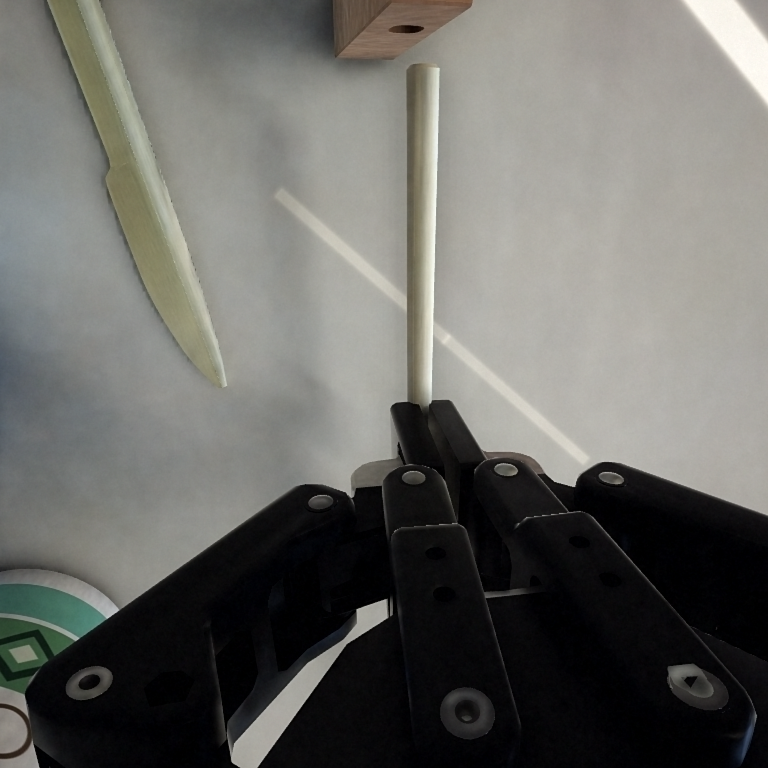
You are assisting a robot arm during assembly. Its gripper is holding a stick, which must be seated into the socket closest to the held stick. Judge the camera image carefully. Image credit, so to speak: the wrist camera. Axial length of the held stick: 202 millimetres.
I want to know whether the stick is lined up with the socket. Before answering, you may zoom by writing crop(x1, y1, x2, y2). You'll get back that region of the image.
crop(310, 0, 530, 220)
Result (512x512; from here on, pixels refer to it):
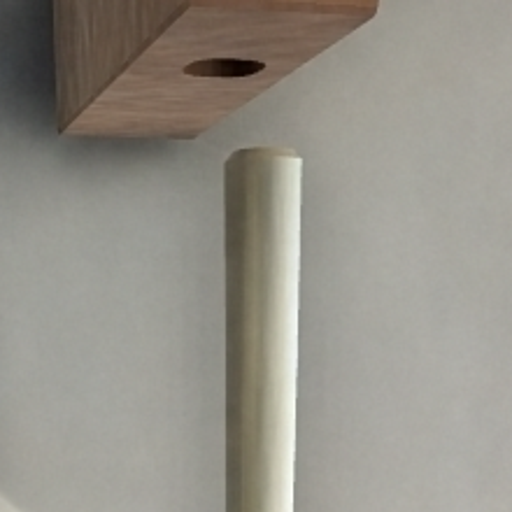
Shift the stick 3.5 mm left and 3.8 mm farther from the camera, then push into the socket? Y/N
No. Swing the stick's tail end 4 deg closer to the camera, pivoting on its leading end. Then make that move, and guide it straight in.
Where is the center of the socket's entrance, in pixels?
(223, 68)
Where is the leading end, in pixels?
(262, 150)
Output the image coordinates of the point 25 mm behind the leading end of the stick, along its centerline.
(261, 438)
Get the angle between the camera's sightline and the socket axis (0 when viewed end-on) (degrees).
78 deg
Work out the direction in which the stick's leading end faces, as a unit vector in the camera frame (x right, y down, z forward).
[-0.02, -0.94, -0.35]
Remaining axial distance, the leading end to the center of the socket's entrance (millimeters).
7.5 mm
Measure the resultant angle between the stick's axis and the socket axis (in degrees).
4 deg
